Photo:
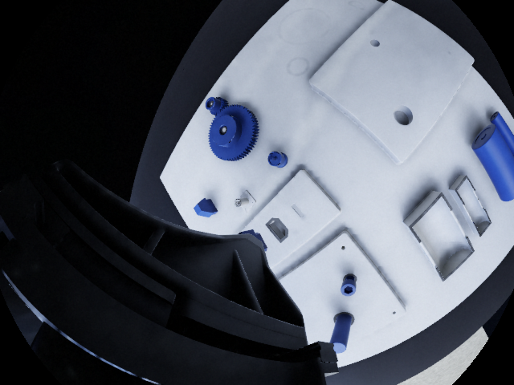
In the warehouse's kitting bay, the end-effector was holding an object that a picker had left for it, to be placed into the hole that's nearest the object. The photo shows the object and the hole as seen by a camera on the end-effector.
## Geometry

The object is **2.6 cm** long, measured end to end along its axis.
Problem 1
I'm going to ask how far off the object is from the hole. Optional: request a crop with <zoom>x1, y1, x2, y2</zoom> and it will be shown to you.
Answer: <zoom>240, 180, 340, 280</zoom>
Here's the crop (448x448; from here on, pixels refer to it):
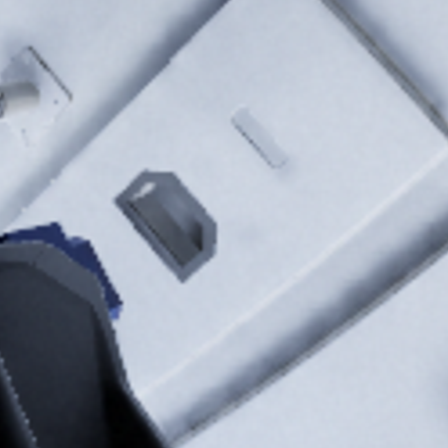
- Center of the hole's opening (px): (169, 221)
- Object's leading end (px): (88, 282)
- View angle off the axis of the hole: 28°
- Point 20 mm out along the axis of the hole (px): (127, 246)
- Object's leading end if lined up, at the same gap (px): (87, 269)
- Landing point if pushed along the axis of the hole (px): (170, 231)
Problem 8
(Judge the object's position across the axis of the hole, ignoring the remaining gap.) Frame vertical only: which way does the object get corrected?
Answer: Toward the top
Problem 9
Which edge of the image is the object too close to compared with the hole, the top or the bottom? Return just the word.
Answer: bottom
